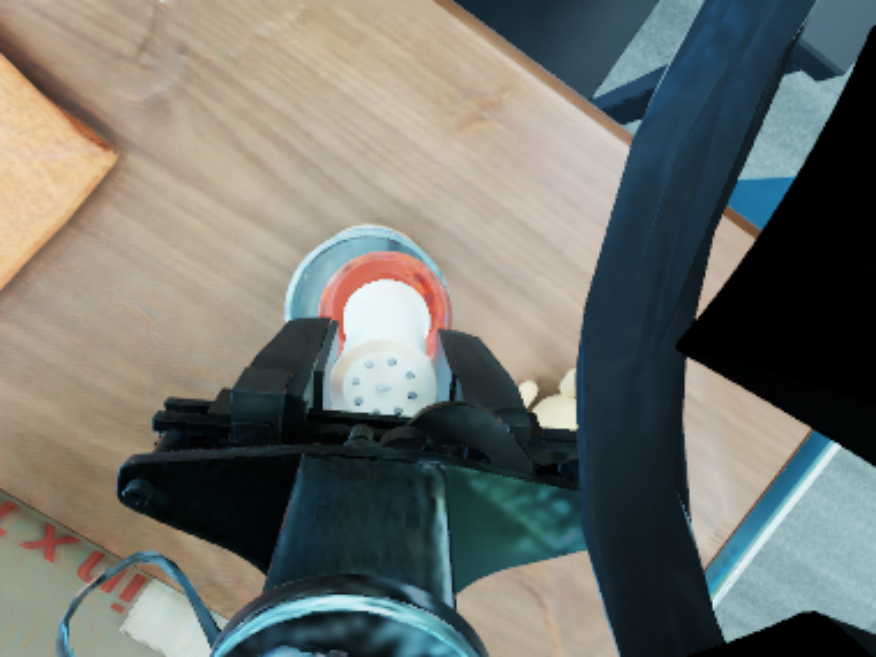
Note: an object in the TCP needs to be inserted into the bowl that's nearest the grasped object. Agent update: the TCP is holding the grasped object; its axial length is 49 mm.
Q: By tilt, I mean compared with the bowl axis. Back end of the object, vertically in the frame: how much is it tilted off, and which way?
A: 11°, down
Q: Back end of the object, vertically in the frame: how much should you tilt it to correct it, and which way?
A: 11°, up
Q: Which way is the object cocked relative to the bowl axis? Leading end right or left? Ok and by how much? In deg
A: 2° right
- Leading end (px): (386, 320)
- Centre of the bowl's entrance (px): (385, 318)
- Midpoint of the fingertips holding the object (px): (385, 361)
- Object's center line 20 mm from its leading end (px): (385, 344)
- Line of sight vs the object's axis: 22°
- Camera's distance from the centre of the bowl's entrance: 21.9 cm
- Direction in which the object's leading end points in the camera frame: [-0.01, -0.33, 0.94]
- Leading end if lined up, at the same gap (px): (385, 321)
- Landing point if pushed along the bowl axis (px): (386, 317)
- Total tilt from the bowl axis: 11°
